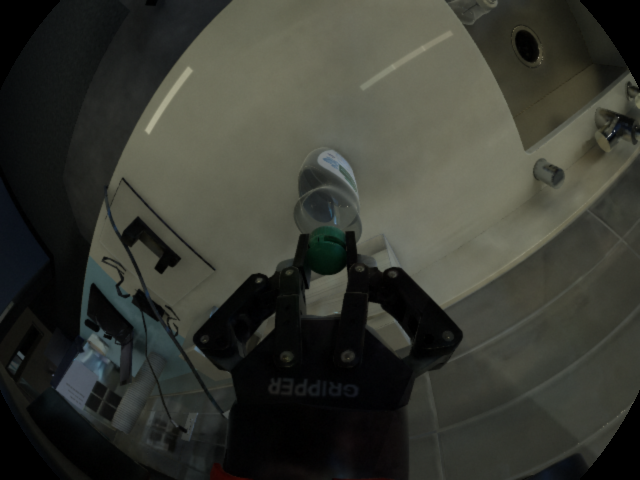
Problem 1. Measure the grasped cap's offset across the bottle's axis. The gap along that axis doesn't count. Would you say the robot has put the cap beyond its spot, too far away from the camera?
No
